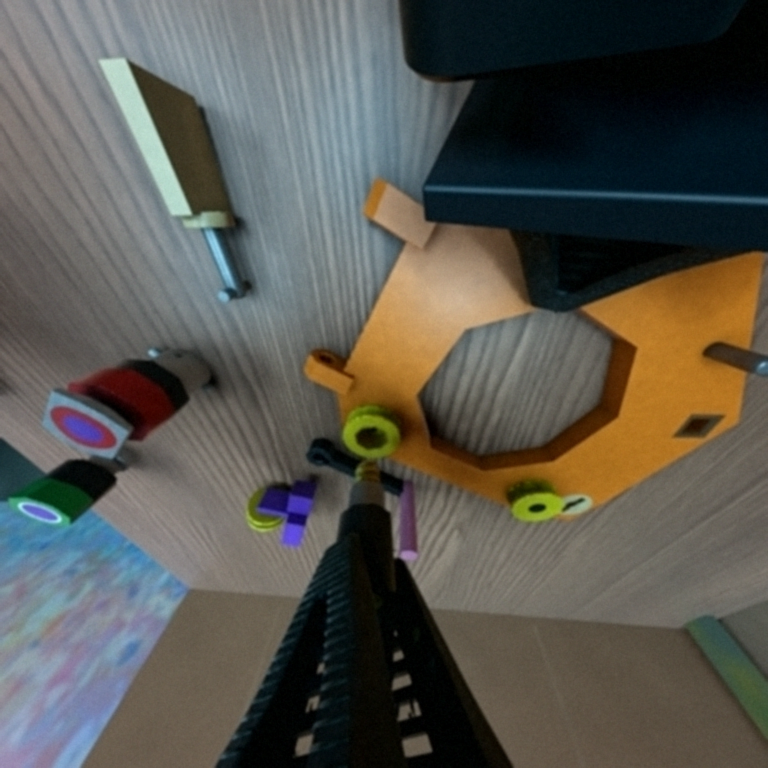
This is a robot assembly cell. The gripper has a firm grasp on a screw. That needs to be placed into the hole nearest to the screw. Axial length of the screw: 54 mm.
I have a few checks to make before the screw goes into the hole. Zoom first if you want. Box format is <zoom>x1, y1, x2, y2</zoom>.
<zoom>300, 420, 460, 580</zoom>
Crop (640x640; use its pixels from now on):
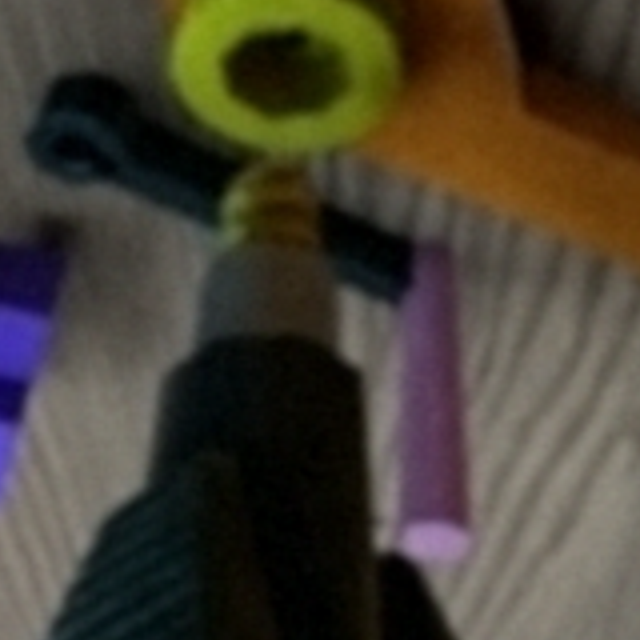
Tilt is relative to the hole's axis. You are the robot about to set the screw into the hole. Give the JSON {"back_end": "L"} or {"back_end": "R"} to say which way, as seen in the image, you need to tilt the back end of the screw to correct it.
{"back_end": "L"}
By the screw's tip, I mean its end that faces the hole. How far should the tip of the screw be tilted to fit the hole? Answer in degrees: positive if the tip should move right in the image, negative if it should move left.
+5°
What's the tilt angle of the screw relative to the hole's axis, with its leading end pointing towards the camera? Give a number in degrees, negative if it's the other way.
-5
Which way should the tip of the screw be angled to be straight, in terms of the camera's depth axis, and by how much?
Toward the camera, 5°
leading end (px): (272, 184)
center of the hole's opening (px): (285, 76)
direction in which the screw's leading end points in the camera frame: [-0.03, -0.46, 0.89]
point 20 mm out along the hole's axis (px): (268, 189)
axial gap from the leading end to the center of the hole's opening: 19.2 mm
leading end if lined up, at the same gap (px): (269, 184)
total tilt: 7 deg
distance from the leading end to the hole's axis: 0.4 mm
